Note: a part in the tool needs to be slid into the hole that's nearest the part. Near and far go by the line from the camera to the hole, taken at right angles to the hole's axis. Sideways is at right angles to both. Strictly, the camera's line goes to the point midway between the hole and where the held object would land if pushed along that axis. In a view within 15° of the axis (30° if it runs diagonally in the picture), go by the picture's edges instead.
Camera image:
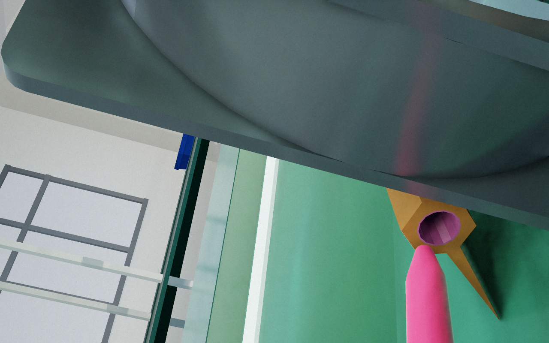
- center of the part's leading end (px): (423, 252)
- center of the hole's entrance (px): (438, 228)
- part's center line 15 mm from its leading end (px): (426, 292)
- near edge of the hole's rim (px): (432, 213)
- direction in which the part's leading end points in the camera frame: [0.19, -0.42, 0.89]
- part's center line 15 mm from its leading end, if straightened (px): (441, 297)
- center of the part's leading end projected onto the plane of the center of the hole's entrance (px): (418, 238)
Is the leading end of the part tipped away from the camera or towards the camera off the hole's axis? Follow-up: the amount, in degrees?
away, 9°
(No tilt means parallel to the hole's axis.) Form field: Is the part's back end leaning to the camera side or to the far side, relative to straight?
The back end leans 9° to the camera side.
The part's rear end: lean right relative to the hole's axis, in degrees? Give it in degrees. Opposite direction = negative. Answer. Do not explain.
-9
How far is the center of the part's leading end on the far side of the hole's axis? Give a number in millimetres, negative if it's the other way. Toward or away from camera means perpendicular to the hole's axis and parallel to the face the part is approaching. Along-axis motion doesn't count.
0.7
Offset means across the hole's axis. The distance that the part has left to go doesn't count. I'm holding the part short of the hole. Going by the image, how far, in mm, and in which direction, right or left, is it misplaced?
5.2 mm, left
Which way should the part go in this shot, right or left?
It should go right.
